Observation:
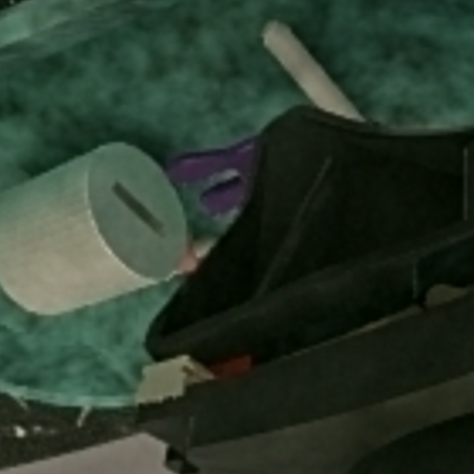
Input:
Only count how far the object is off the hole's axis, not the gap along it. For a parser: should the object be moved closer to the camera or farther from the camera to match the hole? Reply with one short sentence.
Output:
It should be moved farther from the camera.
